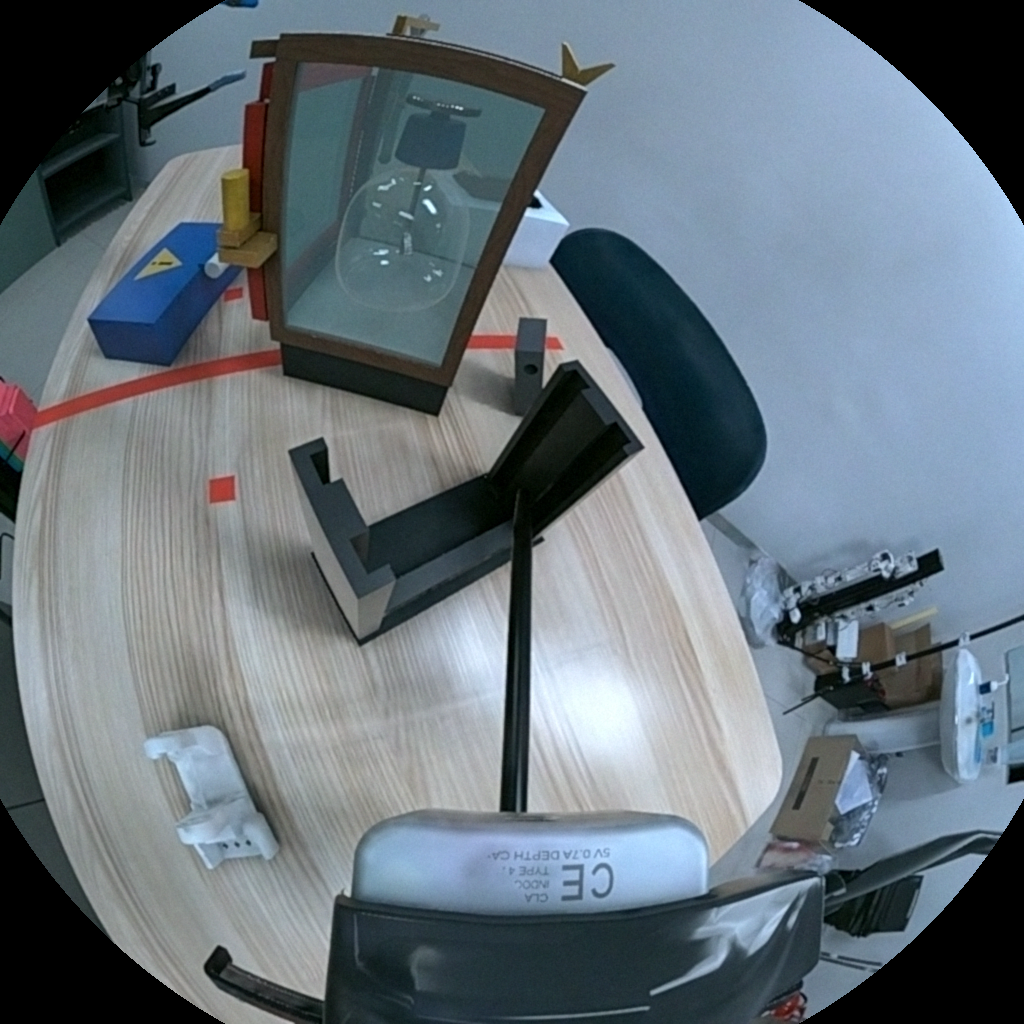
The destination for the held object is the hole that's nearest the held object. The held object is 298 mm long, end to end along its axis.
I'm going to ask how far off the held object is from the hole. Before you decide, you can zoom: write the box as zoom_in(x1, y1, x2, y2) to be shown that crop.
zoom_in(390, 270, 680, 560)
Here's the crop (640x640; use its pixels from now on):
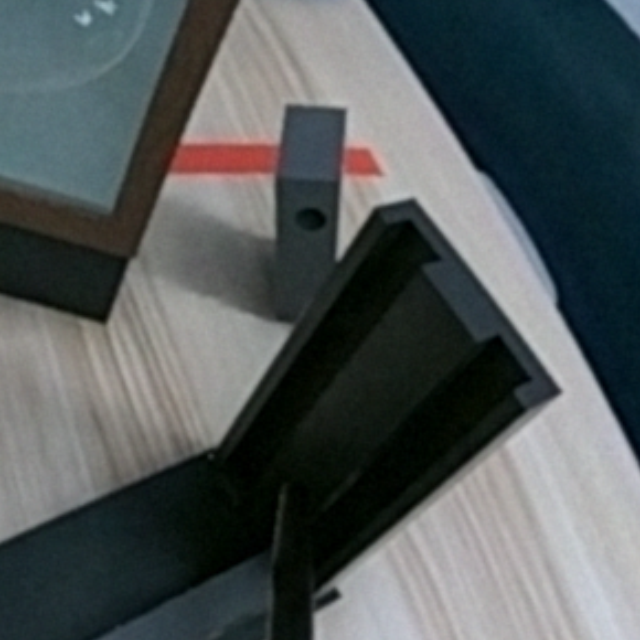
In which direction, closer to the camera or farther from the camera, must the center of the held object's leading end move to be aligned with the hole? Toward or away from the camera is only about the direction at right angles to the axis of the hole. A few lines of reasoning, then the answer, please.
Leading end at (295, 485), hole at (310, 219)
Gap along the axis ≈ 101.7 mm
Pushed straight in, it lands at (321, 232)
Its miss has a component of 11.9 px farther from the camera
Scale that way ≈ 2.1 px/mm
Offset = 11.9 / 2.1 = 5.7 mm
Answer: closer
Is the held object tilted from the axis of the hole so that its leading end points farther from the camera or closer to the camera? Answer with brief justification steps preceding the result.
If it were straight, the held object would be seen about 60° from end-on
It's seen about 46° from end-on
Its back end leans 60 - 46 = 14° closer to the camera, so its leading end points farther from the camera
Answer: farther
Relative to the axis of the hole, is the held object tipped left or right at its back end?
right
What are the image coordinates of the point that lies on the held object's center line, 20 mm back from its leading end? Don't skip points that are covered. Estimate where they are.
(293, 540)
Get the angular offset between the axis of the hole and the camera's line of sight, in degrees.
43
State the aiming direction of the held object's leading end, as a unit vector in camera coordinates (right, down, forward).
[0.04, -0.76, 0.65]
